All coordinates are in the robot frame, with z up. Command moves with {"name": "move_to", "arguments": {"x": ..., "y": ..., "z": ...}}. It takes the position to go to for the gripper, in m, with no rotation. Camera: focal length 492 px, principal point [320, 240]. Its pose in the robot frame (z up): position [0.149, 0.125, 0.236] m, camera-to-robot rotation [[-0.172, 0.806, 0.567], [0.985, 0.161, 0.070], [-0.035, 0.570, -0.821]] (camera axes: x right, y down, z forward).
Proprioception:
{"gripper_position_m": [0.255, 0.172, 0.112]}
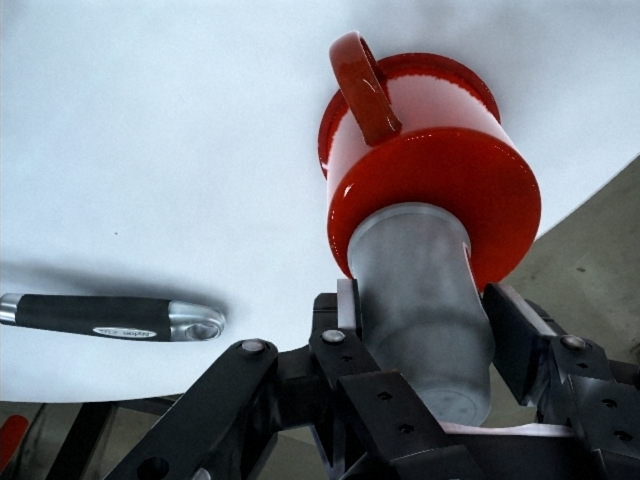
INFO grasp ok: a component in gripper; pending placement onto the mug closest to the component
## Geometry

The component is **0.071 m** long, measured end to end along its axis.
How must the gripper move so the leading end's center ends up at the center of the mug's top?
{"name": "move_to", "arguments": {"x": 0.246, "y": 0.179, "z": 0.111}}
